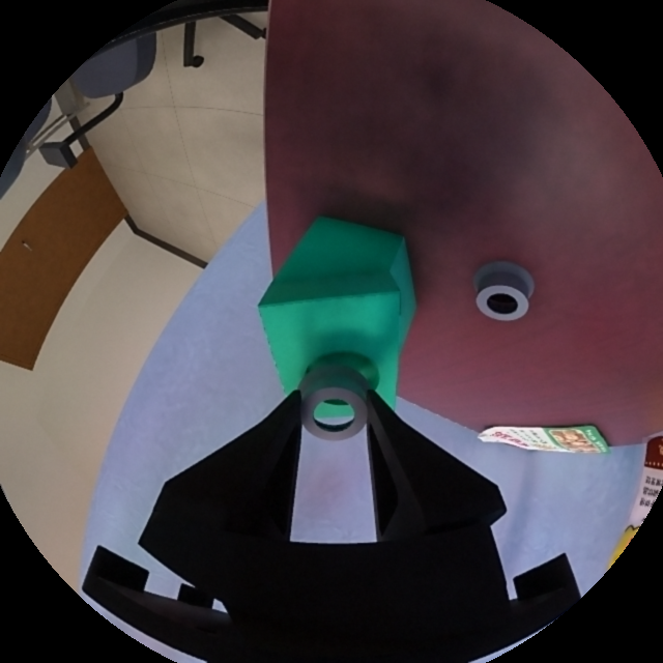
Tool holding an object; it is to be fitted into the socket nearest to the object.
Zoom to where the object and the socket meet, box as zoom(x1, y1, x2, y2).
zoom(200, 320, 380, 500)
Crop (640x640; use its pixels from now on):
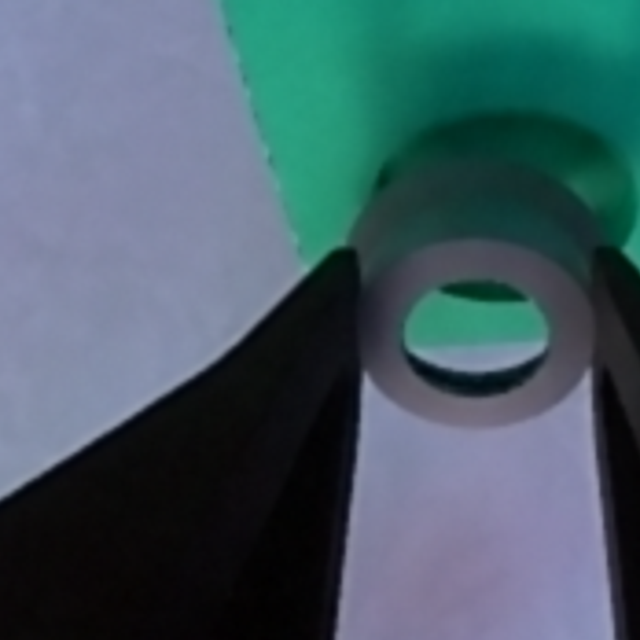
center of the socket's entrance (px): (504, 215)
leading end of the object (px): (476, 277)
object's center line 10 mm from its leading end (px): (476, 318)
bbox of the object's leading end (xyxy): [341, 156, 610, 380]
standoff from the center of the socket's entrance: 8 mm
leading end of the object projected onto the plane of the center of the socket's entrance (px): (476, 238)
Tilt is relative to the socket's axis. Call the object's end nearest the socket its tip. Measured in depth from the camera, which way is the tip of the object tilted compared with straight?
Away from the camera
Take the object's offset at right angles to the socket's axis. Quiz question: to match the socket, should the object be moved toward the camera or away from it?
Toward it
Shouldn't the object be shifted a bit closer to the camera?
Yes
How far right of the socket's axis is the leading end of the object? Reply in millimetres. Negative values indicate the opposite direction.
-4
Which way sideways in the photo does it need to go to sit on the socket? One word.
right
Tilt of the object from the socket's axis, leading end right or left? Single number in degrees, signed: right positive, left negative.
0
